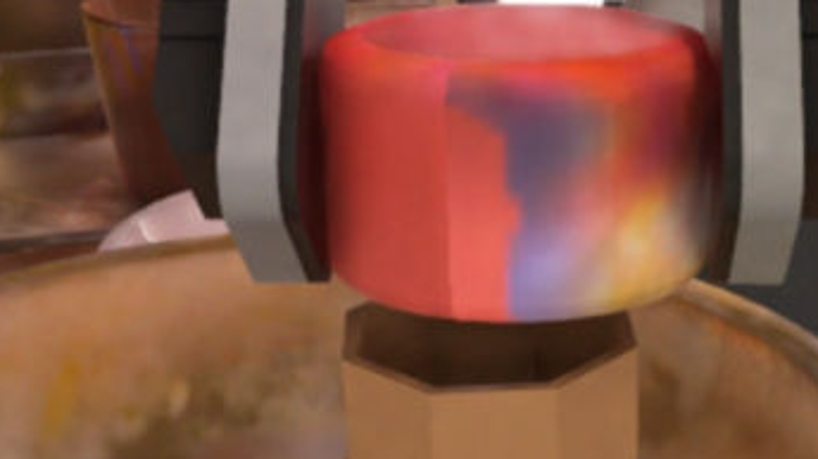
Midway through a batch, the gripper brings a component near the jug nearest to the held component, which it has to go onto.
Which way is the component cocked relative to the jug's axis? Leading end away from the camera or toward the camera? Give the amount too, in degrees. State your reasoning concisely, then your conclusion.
If it were straight, the component would be seen about 68° from end-on
It's seen about 72° from end-on
Its top leans 72 - 68 = 4° away from the camera, so its leading end points toward the camera
Final answer: 4° toward

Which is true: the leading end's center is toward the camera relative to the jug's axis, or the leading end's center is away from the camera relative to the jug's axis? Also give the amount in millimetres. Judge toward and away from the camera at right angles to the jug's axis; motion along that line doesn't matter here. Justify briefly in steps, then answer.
Leading end at [519, 262], jug at [487, 327]
Gap along the axis ≈ 7.7 mm
Pushed straight on, it lands at [520, 336]
Its miss has a component of 10.4 px toward the camera
Scale that way ≈ 4.22 px/mm
Offset = 10.4 / 4.22 = 2.5 mm
Final answer: 2.5 mm toward

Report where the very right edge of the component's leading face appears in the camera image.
[707, 258]

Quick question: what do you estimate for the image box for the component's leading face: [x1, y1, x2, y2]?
[329, 210, 707, 326]

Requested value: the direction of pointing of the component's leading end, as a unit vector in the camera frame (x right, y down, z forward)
[0.01, 0.93, 0.38]

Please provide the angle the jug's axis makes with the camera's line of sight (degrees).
66

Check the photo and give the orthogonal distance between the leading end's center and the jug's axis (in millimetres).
4.1
